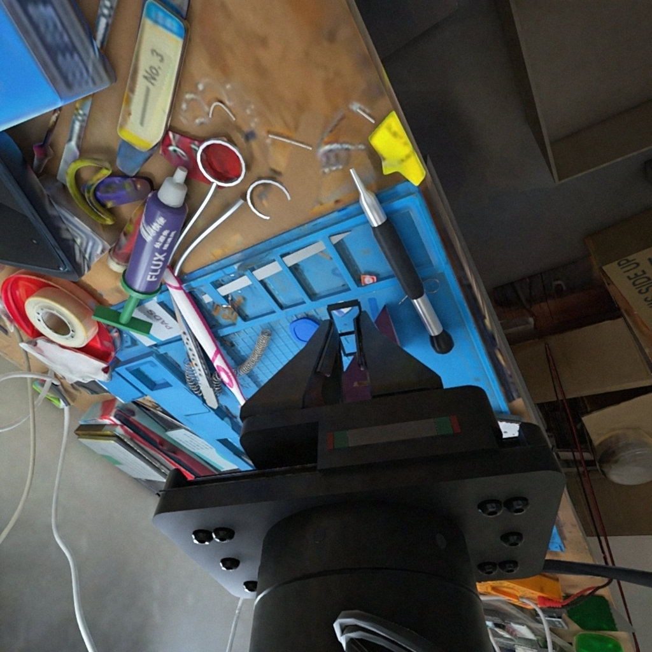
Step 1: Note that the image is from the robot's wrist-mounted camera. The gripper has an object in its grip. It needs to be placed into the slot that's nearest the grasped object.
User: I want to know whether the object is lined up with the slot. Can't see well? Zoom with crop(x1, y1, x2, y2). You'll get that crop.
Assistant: crop(300, 280, 430, 410)
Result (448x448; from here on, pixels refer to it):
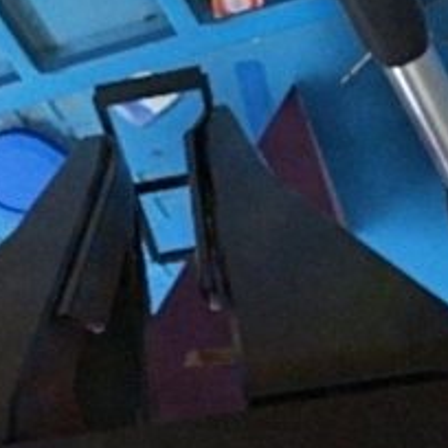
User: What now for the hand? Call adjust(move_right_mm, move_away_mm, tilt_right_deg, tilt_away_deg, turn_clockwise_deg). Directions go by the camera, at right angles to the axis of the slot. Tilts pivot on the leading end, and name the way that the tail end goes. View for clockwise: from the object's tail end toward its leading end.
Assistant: adjust(-0.3, -4.5, -7, 1, 12)
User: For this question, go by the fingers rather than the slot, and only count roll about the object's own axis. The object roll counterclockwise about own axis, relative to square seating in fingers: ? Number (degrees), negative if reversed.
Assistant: -1
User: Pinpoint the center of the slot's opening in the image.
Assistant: (244, 354)
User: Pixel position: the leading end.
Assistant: (199, 255)
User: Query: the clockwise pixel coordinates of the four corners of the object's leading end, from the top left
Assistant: (152, 260), (246, 244), (247, 250), (152, 267)
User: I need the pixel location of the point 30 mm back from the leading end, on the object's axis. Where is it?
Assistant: (153, 94)
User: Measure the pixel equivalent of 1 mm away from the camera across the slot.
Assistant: 4.8
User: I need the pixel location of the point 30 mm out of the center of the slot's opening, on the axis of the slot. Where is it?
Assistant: (179, 217)
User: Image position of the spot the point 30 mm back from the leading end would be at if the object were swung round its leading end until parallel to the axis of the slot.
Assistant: (127, 104)
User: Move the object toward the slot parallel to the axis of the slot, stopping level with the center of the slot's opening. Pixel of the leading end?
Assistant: (237, 334)
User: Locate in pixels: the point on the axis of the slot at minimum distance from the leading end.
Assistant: (206, 275)
